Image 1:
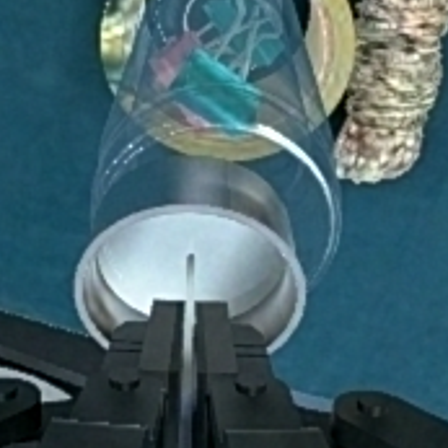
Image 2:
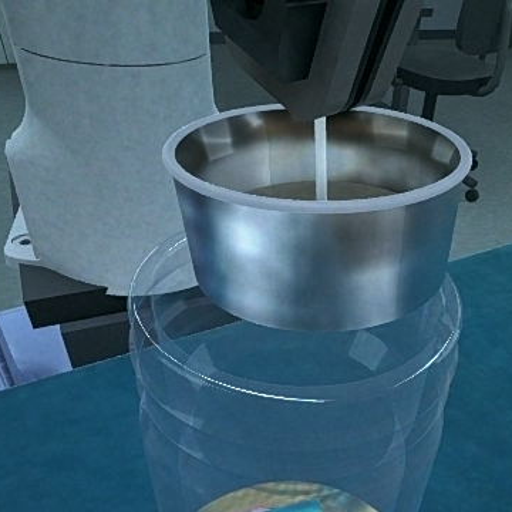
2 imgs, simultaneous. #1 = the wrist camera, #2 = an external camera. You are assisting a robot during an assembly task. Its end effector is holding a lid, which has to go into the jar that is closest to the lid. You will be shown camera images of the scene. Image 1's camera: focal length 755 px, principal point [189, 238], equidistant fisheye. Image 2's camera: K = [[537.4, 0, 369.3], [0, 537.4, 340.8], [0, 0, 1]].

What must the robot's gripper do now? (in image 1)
Swing the lid's rear end 5° toward the camera, pivoting on its leading end. Shift the lid 6 mm right. Then slide it straight in.
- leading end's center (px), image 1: [191, 238]
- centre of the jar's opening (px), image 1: [215, 231]
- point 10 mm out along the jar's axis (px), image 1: [215, 255]
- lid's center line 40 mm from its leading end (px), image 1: [187, 362]
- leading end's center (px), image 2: [322, 258]
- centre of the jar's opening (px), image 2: [303, 282]
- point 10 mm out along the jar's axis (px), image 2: [305, 235]
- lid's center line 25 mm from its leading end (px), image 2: [320, 123]
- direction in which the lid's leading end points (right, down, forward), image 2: [-0.04, 0.79, 0.61]
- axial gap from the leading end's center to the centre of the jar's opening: 3 mm
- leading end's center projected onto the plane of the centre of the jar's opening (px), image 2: [321, 270]
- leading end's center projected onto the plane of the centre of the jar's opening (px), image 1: [192, 232]
